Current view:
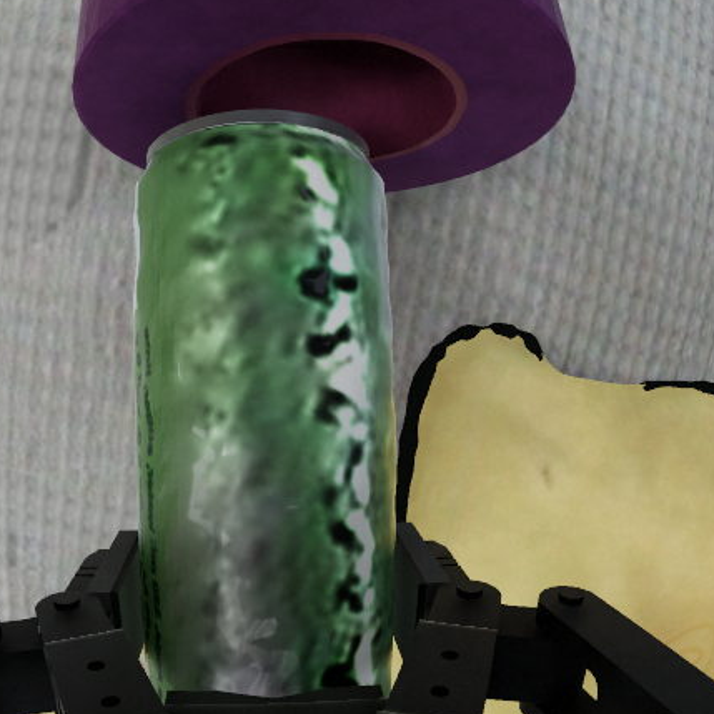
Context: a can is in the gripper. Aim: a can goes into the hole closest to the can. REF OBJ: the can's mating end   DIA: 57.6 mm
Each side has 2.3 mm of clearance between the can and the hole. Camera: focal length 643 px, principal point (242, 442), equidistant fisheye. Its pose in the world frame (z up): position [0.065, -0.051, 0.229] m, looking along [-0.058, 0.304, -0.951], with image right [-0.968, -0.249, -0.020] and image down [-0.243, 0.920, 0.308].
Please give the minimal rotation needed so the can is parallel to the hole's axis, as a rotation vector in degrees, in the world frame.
[1, 0, 0]
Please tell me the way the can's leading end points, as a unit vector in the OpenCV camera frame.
[-0.02, -1.00, -0.03]
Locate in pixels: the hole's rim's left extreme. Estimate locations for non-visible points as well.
(196, 117)
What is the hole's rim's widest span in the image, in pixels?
261 px
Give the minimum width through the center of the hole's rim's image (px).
123 px
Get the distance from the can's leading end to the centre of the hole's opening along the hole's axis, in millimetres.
12.4 mm
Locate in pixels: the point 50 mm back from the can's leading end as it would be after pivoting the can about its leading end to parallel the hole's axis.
(262, 369)
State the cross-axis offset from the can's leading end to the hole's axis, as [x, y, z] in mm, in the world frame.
[-15.8, -4.9, 1.1]
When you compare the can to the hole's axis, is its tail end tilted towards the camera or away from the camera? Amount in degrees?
away, 1°
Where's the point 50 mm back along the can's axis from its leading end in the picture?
(263, 369)
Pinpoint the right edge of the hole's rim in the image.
(454, 113)
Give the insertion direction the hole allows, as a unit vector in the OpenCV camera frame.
[-0.02, -1.00, 0.00]
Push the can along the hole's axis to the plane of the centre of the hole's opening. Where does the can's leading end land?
(256, 113)
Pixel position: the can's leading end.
(257, 159)
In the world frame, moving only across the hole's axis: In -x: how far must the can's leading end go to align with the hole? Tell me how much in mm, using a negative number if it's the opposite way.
15.8
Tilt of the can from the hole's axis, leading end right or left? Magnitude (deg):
0°
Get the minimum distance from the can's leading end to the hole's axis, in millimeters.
16.6 mm
